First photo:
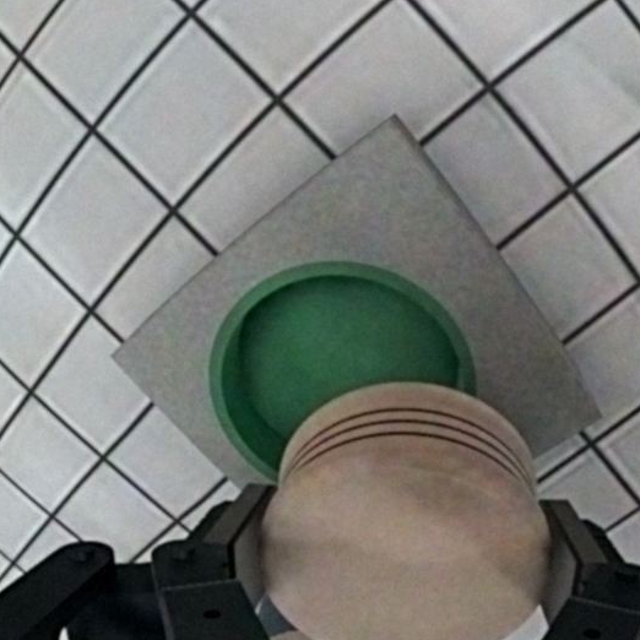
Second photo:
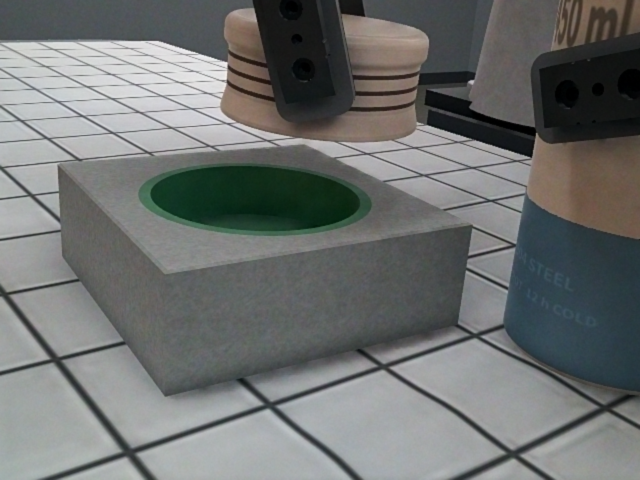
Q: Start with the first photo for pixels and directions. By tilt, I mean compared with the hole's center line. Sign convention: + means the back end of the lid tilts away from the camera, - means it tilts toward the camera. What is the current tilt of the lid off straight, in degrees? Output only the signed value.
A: +2
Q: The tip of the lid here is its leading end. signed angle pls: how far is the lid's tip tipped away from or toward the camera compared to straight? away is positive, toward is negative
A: -2°
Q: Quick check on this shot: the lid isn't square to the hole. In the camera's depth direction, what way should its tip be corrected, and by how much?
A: Away from the camera, 2°
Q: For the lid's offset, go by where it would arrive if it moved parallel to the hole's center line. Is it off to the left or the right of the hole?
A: right
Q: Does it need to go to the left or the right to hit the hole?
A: left
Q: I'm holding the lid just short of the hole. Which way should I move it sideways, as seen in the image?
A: Left.
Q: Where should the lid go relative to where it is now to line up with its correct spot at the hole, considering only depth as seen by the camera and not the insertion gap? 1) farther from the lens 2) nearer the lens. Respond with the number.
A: 2
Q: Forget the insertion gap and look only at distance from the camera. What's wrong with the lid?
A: Too far from the camera.
